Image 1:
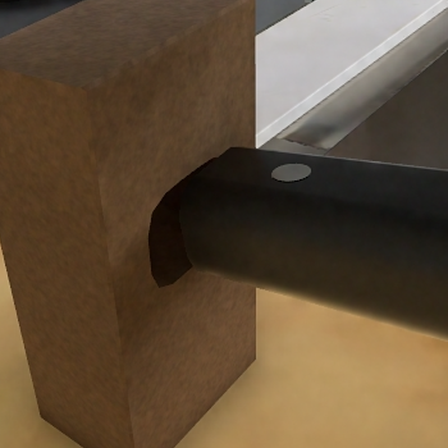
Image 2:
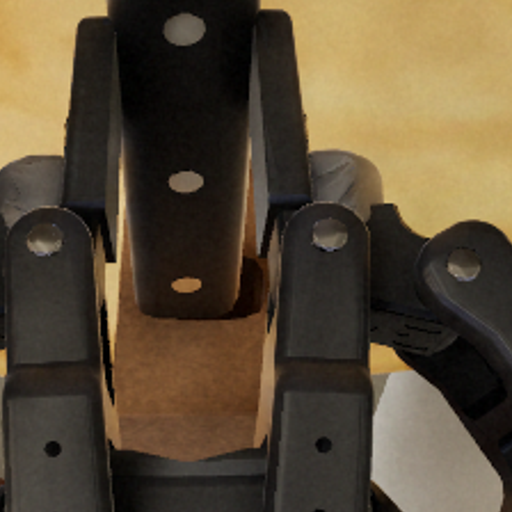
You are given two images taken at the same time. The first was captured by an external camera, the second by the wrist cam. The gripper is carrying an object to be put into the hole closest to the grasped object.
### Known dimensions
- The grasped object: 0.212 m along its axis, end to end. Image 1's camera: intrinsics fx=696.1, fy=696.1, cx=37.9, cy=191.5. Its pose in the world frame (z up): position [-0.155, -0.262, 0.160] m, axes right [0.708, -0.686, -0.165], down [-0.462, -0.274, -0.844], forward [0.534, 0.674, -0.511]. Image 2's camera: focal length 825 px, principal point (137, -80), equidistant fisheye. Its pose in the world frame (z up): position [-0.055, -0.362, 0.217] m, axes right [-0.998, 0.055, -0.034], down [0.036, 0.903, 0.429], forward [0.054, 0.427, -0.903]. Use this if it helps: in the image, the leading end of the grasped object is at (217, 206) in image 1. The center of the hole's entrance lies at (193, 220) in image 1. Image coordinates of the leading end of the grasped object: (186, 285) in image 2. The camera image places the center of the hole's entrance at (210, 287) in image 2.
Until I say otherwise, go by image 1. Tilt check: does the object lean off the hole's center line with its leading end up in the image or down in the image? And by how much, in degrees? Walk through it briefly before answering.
Leading end at (217, 206)
30 mm back along its center line: (363, 233)
If it were straight, that would be at (363, 255)
The difference has a component of 20.1 px up in the image
At about 5.75 px/mm, that's 20.1 / 5.75 = 3.5 mm
Its rear end leans asin(3.5 / 30) = 7° that way, so its leading end points down in the image
So: 7° down
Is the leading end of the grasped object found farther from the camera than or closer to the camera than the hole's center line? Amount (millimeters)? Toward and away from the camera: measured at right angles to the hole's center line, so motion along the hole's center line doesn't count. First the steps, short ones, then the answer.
Image 1: leading end at (217, 206), hole at (193, 220)
Image 2: leading end at (186, 285), hole at (210, 287)
Let g be the gap along the axis, d the offset away from image 1's camera, and s the offset downward in image 1
s ≈ -4.3 mm
In image 1 it looks 3.5 mm out along the axis: 0.87 g + 0.5 d + 0.01 s = 3.5
In image 2 it looks -6.2 mm across the axis (right is positive): -0.79 d + 0.61 s = -6.2
Solving: g = 1.5 mm, d = 4.5 mm
So: 4.5 mm farther
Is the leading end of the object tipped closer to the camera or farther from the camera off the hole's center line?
farther
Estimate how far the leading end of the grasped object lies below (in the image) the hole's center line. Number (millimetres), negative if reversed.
-4.3
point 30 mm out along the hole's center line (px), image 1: (337, 272)
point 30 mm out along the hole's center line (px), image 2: (210, 208)
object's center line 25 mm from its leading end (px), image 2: (185, 232)
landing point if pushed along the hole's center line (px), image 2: (186, 289)
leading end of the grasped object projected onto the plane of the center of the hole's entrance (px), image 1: (210, 204)
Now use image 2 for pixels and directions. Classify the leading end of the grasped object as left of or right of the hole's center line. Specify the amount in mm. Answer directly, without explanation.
6.2 mm left
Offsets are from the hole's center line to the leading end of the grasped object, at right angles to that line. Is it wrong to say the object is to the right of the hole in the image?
Yes
